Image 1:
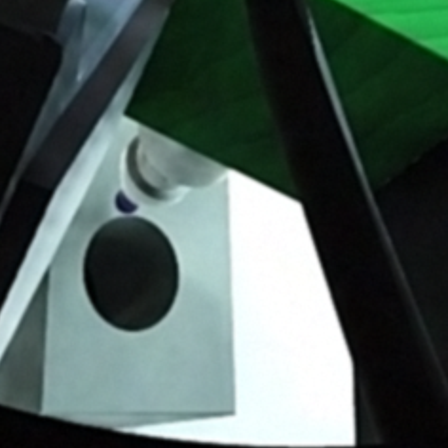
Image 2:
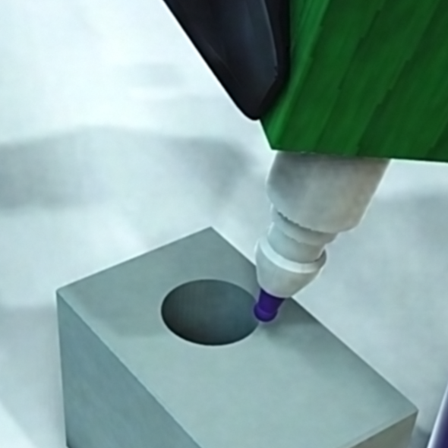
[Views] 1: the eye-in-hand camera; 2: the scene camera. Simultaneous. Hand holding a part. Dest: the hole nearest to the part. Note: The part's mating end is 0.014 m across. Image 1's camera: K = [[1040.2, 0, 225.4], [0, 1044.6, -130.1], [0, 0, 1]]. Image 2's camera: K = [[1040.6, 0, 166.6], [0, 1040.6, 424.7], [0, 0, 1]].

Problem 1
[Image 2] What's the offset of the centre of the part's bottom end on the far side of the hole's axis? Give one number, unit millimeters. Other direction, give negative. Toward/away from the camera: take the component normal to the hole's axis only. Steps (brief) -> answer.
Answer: Image 2: leading end at (262, 318), hole at (210, 311)
Image 1: leading end at (123, 205), hole at (132, 272)
Let g be the gap along the axis, d the offset away from image 2's camera, and s the offset to the right in image 2
s ≈ 8.0 mm
In image 2 it looks -0.5 mm out along the axis: 0.75 g + 0.66 d - 0.02 s = -0.5
In image 1 it looks 1.1 mm out along the axis: 0.51 g - 0.75 d - 0.43 s = 1.1
Solving: g = 3.0 mm, d = -4.0 mm
So: -4.0
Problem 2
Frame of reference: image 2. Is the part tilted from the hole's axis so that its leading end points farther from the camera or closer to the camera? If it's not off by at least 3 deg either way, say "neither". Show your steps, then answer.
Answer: If it were straight, the part would be seen about 49° from end-on
It's seen about 48° from end-on
Its tail end leans 49 - 48 = 1° closer to the camera, so its leading end points farther from the camera
So: neither
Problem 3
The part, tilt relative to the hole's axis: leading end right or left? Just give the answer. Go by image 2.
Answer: Left
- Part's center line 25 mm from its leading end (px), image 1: (193, 129)
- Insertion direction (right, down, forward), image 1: [-0.55, 0.44, 0.71]
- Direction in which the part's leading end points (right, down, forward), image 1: [-0.42, 0.60, 0.68]
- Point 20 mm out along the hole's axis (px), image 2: (219, 205)
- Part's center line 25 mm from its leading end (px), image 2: (318, 188)
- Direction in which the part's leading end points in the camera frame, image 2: [-0.23, 0.61, 0.76]
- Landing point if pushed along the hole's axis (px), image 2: (260, 333)
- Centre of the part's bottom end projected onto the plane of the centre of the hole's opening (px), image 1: (112, 210)
